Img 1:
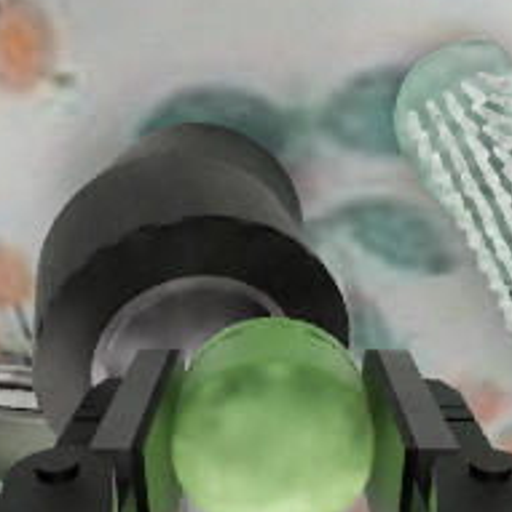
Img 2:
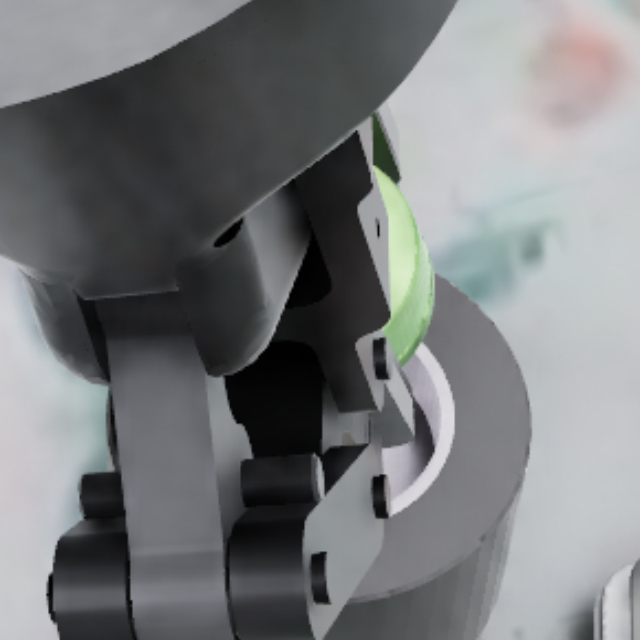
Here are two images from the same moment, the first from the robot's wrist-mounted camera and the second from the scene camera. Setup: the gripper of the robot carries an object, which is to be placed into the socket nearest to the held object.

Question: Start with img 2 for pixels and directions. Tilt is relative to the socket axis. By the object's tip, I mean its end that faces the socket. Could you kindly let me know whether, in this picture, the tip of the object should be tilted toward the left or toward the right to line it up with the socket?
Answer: The tip should be tilted toward the left.
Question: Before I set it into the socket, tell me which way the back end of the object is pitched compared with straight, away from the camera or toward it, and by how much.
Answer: Toward the camera by 16°
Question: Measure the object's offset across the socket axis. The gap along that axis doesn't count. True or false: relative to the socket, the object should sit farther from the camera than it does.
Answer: False
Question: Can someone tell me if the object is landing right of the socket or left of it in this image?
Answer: It's landing left of it.
